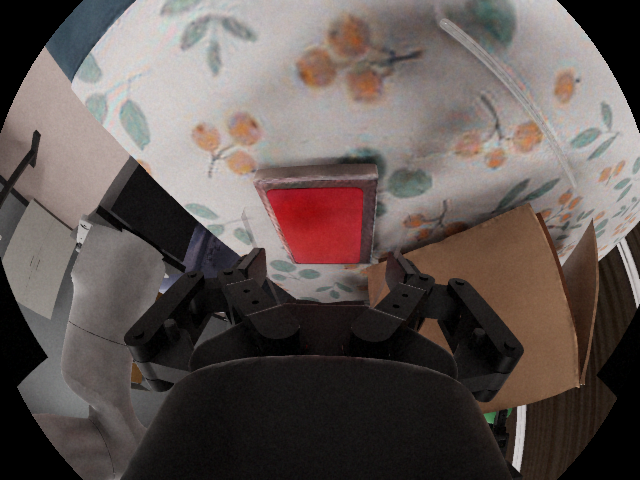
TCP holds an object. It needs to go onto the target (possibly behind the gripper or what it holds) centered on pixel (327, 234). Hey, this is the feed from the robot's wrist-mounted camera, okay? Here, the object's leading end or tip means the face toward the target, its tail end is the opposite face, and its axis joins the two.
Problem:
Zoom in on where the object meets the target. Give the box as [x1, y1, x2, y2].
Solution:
[230, 50, 510, 330]
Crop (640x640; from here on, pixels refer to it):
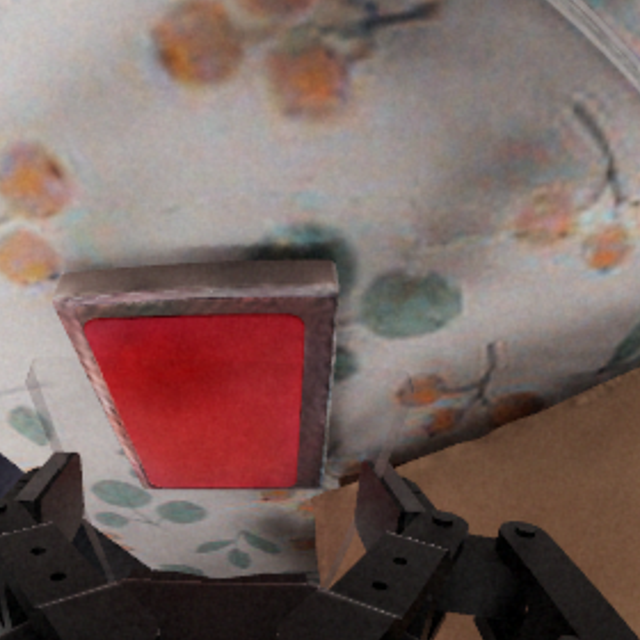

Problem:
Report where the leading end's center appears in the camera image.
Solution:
(222,510)

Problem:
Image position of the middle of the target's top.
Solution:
(221,420)

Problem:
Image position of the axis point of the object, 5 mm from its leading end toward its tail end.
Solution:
(222,525)

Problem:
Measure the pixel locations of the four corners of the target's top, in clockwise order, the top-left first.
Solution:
(67,309), (347,298), (317,491), (148,491)

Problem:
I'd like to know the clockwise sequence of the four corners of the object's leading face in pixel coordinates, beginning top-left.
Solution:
(29,357), (427,369), (322,586), (115,579)

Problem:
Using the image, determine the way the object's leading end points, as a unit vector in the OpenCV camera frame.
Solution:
[0.04, -0.80, 0.60]

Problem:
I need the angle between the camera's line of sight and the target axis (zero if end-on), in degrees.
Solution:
57 deg

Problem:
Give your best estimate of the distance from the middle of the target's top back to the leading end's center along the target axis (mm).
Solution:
41.4 mm

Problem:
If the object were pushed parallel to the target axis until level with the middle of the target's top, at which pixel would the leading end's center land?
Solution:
(227,397)

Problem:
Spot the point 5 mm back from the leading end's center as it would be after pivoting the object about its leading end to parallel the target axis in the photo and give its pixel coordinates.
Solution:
(222,526)

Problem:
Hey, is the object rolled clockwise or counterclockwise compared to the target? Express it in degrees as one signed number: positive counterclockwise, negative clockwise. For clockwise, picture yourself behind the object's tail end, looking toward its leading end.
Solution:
-6

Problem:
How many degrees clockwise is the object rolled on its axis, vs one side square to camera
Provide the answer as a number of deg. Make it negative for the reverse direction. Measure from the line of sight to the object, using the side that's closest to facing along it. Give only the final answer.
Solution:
1

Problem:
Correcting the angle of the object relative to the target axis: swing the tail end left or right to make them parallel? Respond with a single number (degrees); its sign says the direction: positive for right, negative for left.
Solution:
-1

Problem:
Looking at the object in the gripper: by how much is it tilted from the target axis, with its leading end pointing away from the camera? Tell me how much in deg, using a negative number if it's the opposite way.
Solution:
5

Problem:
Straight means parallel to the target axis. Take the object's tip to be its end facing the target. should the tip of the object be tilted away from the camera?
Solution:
no

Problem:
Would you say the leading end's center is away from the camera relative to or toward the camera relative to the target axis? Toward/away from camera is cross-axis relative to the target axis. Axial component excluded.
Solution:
Toward

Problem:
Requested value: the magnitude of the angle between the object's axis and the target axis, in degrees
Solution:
5 deg
